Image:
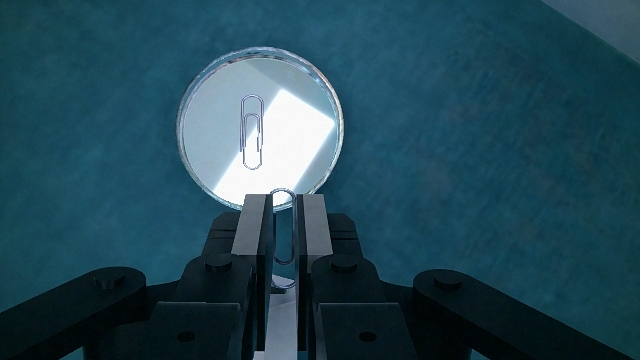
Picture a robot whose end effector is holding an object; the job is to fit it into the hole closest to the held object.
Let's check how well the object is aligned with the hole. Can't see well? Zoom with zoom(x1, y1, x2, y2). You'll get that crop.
zoom(220, 190, 370, 340)
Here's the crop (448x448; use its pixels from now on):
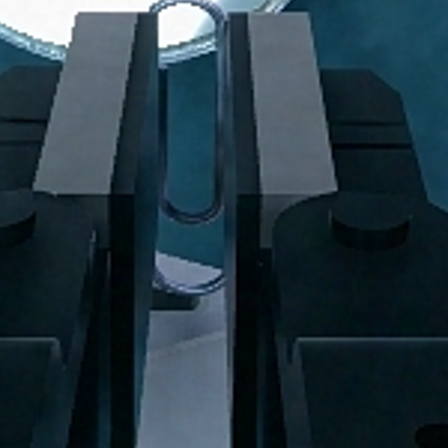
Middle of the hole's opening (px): (134, 299)
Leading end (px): (189, 295)
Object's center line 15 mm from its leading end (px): (190, 141)
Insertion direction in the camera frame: [-0.03, 0.94, 0.33]
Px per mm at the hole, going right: 11.2
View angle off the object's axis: 60°
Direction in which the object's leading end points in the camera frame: [-0.02, 0.94, 0.34]
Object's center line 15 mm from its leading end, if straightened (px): (190, 140)
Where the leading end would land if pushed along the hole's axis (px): (189, 308)
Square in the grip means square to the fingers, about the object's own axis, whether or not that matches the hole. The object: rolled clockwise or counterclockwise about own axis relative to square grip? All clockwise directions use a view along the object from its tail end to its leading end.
Clockwise
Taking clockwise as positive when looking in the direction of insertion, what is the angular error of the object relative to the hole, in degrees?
7°
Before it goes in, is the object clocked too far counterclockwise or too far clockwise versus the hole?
clockwise
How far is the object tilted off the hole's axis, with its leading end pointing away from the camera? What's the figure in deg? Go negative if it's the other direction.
0
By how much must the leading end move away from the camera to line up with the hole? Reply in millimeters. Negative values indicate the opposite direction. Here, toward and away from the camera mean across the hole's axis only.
1.8
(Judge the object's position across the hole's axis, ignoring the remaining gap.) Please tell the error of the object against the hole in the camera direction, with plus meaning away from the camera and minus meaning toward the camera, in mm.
-1.8 mm
